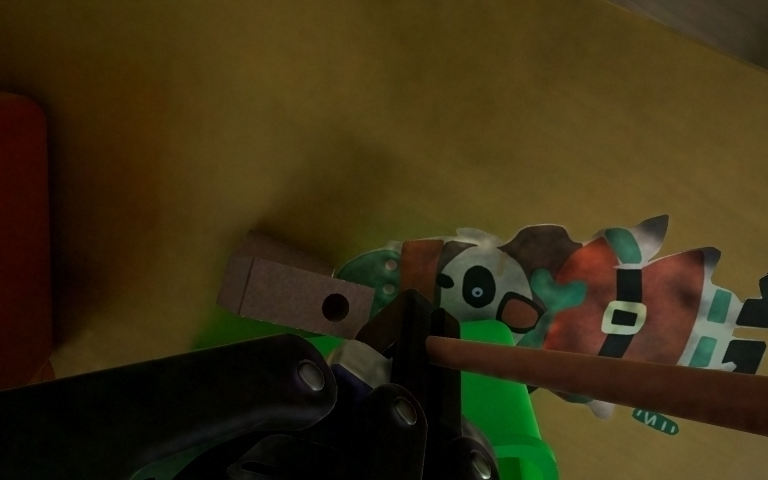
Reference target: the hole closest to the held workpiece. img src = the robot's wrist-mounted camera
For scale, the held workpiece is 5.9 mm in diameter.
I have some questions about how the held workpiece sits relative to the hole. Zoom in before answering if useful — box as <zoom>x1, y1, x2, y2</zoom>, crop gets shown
<zoom>270, 270, 400, 400</zoom>
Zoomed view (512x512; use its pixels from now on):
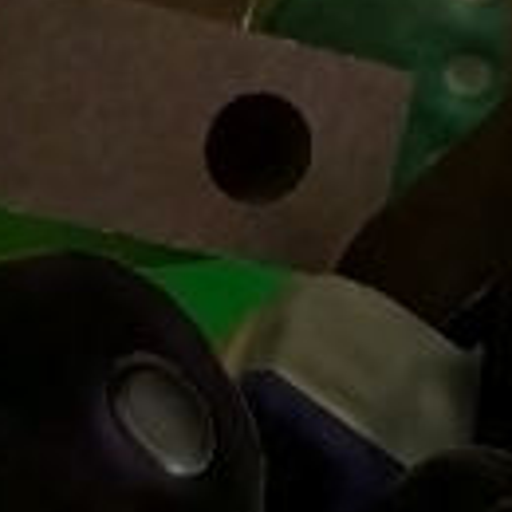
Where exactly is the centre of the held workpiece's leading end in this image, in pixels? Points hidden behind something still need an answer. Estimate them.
(361, 268)
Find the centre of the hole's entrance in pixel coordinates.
(258, 148)
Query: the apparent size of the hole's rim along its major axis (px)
114 px
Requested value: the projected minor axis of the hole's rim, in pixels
105 px
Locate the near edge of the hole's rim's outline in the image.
(206, 132)
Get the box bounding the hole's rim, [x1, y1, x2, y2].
[204, 91, 312, 205]
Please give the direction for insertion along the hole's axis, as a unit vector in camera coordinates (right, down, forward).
[-0.39, 0.03, 0.92]
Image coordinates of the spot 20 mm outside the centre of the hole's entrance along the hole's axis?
(360, 173)
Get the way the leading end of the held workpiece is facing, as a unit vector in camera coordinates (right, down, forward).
[-0.40, 0.09, 0.91]
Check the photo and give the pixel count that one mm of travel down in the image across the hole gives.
14.4
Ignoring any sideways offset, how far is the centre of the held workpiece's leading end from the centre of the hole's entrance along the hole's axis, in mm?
2.5 mm
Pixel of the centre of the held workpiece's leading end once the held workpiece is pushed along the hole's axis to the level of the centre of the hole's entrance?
(348, 264)
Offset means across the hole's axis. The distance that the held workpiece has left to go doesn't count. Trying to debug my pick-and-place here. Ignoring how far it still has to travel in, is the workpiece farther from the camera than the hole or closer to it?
Farther
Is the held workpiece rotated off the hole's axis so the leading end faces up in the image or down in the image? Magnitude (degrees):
Hard to tell from this view: somewhere between 18° up and 16° down. A closer look or another angle would help.
